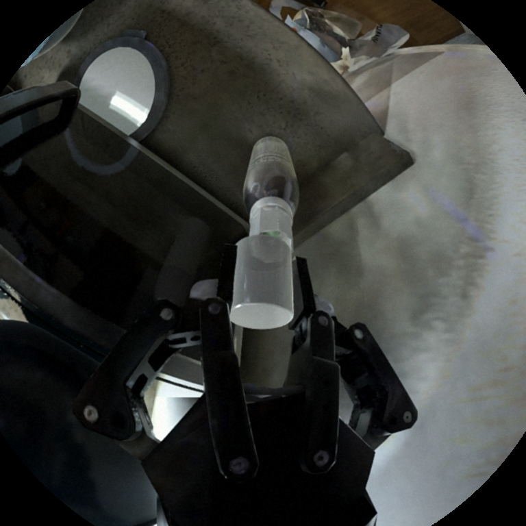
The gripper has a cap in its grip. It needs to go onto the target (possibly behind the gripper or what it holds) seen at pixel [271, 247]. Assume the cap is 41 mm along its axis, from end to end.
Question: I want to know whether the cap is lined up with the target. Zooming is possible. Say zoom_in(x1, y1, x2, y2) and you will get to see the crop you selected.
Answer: zoom_in(190, 190, 330, 330)
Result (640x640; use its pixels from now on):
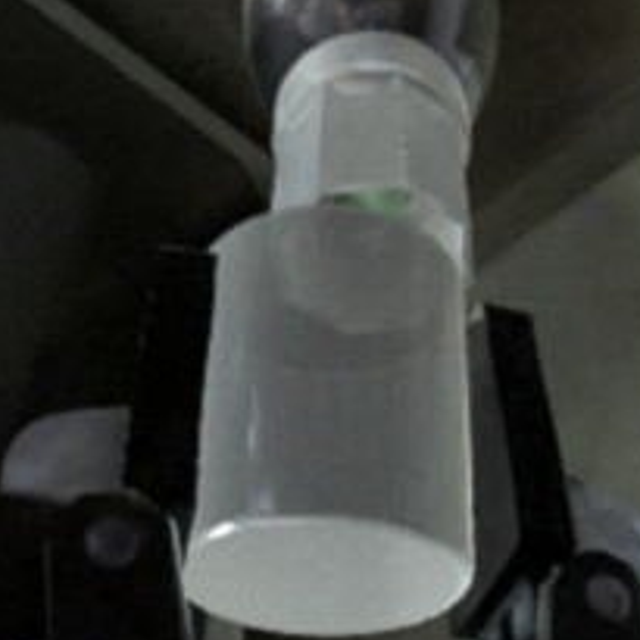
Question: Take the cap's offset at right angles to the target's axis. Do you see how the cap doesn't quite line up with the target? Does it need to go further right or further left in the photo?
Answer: It needs to go further right.
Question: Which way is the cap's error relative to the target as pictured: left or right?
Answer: Left
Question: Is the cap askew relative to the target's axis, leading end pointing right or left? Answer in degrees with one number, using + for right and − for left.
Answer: 0
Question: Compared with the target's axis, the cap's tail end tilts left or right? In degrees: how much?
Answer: 0 deg
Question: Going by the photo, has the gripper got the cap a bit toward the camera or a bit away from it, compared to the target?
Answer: A bit toward the camera, 1 mm.
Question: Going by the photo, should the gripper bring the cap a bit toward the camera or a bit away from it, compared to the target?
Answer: A bit away from the camera, 1 mm.
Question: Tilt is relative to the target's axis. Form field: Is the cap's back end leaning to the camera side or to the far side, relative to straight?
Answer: The back end leans 7° to the far side.
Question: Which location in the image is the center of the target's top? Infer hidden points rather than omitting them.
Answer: (372, 261)
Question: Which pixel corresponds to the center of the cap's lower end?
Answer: (328, 299)
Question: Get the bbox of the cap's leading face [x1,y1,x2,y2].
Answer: [194, 204, 462, 376]
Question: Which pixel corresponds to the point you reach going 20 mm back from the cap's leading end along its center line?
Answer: (325, 427)
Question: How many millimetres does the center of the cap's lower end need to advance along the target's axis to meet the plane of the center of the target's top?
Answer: 9 mm
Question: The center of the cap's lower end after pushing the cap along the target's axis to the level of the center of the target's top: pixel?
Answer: (330, 254)
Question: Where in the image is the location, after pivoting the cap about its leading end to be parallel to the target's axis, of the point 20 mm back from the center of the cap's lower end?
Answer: (324, 415)
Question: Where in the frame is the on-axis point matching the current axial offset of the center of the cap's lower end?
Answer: (372, 307)
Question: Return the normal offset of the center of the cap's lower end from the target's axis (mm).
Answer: 6
